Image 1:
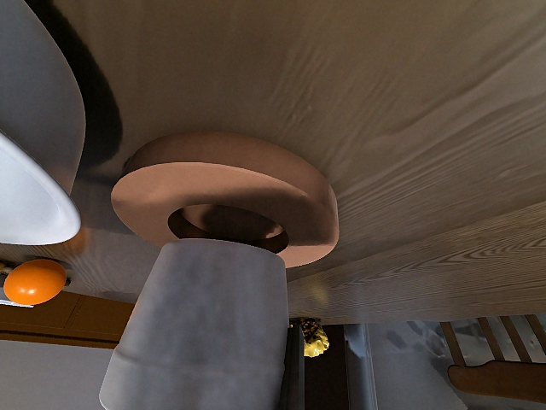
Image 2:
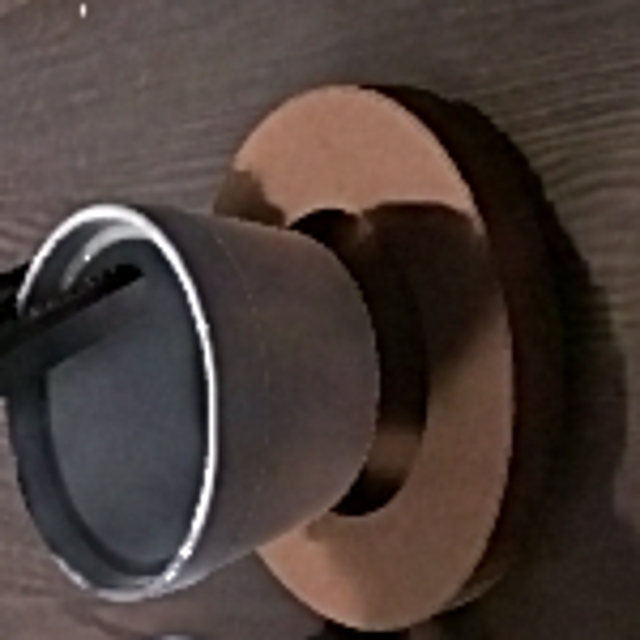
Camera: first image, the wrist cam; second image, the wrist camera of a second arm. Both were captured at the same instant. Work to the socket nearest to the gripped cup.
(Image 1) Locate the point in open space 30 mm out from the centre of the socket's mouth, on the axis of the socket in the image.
x=219, y=284
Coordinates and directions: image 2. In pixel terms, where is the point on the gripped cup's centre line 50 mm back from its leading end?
x=149, y=397
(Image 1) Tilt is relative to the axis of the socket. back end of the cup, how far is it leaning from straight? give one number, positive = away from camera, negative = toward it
+8.2°
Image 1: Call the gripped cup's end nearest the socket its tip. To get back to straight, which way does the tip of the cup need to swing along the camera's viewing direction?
Away from the camera
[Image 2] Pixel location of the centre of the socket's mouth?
x=333, y=364
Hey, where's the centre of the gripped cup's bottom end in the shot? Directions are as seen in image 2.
x=287, y=377
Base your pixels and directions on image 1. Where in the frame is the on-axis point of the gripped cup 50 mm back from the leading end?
x=209, y=351
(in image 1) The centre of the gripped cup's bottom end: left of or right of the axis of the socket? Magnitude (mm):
Right, 0.4 mm
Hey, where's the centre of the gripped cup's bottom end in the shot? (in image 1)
x=226, y=254
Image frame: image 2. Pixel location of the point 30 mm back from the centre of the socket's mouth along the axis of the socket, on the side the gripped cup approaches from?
x=248, y=384
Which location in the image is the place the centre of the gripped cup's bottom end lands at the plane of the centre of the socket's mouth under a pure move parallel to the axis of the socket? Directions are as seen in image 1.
x=231, y=234
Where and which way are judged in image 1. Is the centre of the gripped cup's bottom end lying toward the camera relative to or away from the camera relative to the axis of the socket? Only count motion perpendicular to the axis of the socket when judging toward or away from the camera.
Toward
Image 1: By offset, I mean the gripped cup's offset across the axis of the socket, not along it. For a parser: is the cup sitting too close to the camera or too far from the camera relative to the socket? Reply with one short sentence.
It is too close to the camera.
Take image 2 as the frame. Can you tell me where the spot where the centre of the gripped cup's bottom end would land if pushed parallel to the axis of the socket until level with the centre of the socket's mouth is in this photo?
x=324, y=368
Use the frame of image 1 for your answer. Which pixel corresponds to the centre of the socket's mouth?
x=229, y=236
